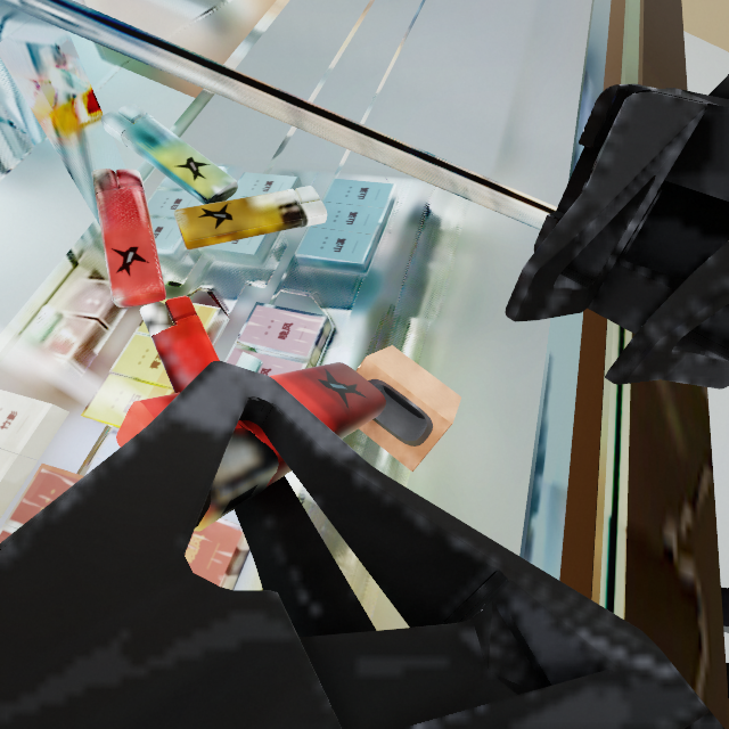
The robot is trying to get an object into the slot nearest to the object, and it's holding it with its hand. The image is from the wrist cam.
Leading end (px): (357, 388)
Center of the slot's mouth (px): (394, 412)
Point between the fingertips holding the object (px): (228, 396)
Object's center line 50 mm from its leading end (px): (272, 421)
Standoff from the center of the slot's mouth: 14.8 mm
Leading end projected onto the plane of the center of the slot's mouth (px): (370, 380)
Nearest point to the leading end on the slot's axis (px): (383, 424)

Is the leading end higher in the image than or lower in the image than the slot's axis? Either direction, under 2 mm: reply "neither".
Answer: Higher

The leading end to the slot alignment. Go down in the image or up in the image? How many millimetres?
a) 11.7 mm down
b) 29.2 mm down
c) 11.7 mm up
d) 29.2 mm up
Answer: a

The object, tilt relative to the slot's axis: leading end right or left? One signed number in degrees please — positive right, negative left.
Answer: 3.6

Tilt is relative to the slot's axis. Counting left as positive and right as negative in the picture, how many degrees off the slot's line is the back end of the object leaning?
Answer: 3.6°

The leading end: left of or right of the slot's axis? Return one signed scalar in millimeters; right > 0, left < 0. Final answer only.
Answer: -9.2

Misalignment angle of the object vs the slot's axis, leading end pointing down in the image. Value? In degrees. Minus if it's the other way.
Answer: 3.1
